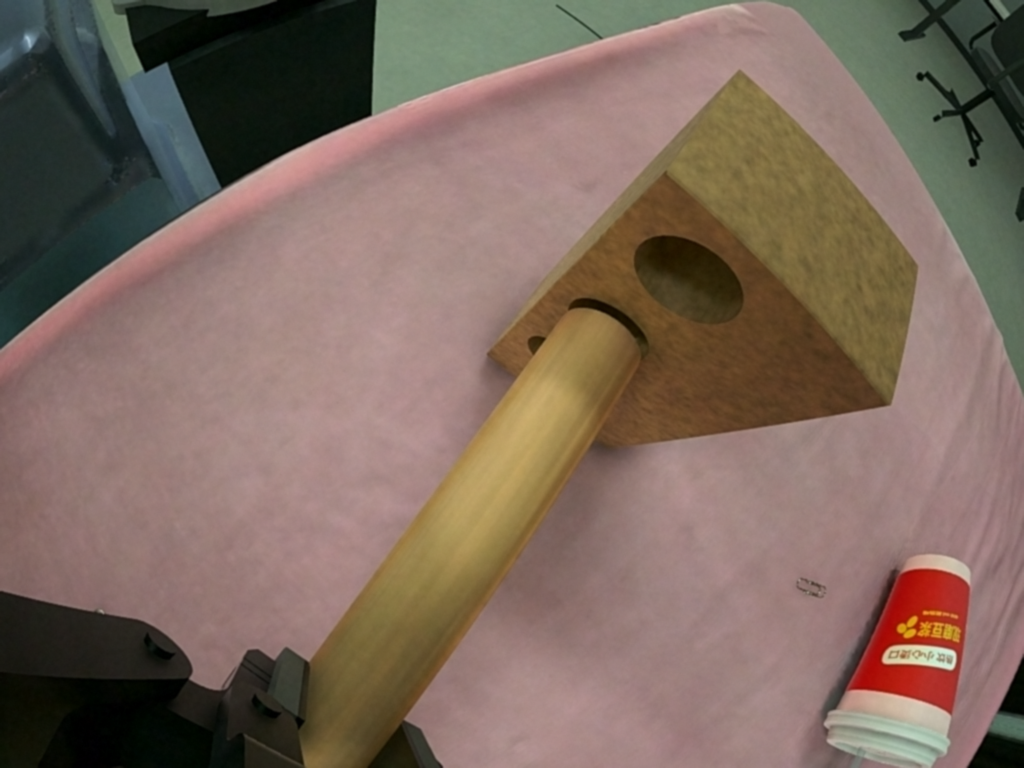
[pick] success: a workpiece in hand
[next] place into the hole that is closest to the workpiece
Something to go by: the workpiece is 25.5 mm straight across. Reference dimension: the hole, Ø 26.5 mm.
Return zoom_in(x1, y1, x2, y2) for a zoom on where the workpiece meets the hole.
zoom_in(360, 240, 720, 600)
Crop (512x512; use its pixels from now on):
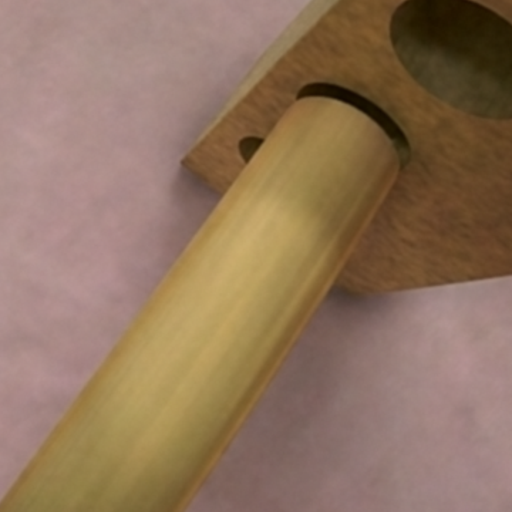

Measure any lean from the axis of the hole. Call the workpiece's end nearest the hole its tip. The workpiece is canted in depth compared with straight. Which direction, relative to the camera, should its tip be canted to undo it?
Toward the camera

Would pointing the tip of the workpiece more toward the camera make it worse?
No

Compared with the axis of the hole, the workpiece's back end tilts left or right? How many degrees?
0°
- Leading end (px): [344, 140]
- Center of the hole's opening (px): [352, 129]
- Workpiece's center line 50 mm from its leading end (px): [205, 346]
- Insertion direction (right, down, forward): [0.56, -0.78, 0.29]
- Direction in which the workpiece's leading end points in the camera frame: [0.55, -0.74, 0.38]
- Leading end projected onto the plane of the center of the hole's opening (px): [351, 128]
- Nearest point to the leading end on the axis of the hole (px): [344, 141]
